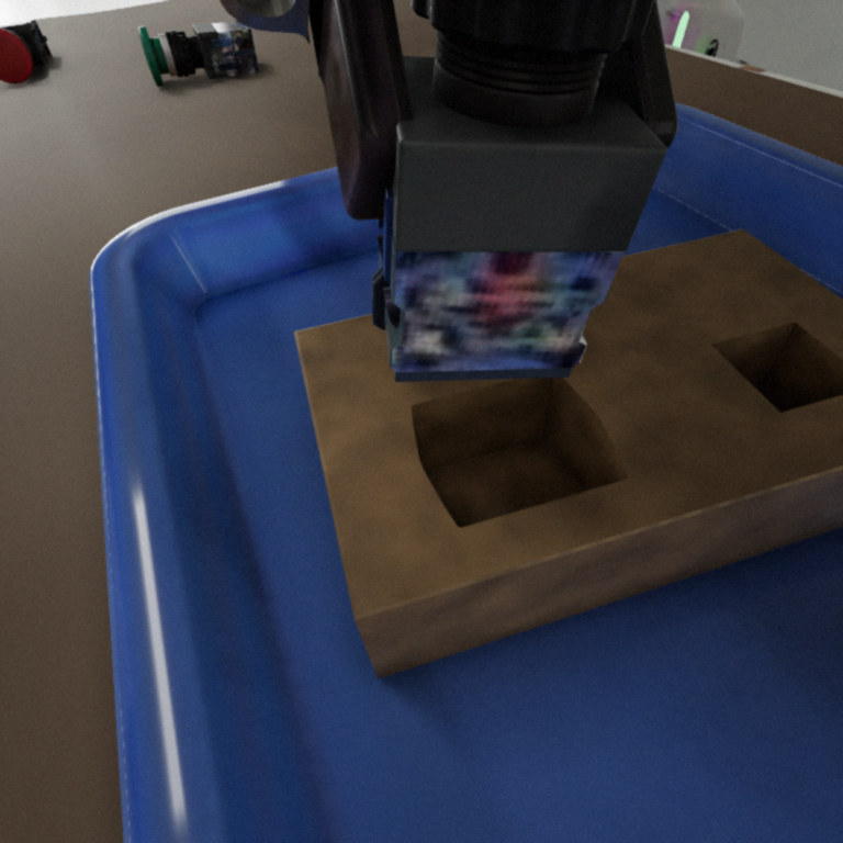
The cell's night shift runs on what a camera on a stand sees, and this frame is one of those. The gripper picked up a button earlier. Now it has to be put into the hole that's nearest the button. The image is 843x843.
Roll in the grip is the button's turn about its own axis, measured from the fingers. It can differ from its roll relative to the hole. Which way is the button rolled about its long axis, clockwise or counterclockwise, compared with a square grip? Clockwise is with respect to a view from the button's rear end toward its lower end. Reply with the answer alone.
clockwise

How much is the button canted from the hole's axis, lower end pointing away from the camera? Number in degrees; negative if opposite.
0

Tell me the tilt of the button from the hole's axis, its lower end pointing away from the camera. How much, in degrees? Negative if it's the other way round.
0

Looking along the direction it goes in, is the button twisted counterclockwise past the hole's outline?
No.

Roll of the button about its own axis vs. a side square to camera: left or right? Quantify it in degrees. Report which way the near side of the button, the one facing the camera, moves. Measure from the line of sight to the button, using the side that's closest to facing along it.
right, 16°

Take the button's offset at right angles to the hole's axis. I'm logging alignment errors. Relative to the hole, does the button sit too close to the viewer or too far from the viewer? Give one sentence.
It sits too far from the viewer.

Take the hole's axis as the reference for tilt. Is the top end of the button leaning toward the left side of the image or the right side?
Right side

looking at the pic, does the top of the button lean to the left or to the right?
right
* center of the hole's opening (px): (511, 439)
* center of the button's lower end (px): (470, 326)
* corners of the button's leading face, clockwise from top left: (371, 282), (541, 281), (582, 377), (381, 383)
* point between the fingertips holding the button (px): (506, 186)
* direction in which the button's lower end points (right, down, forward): [-0.07, 0.65, 0.76]
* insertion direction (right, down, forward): [0.07, 0.67, 0.74]
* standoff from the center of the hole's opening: 27 mm
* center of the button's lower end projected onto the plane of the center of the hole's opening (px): (469, 422)
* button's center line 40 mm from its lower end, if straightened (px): (470, 81)
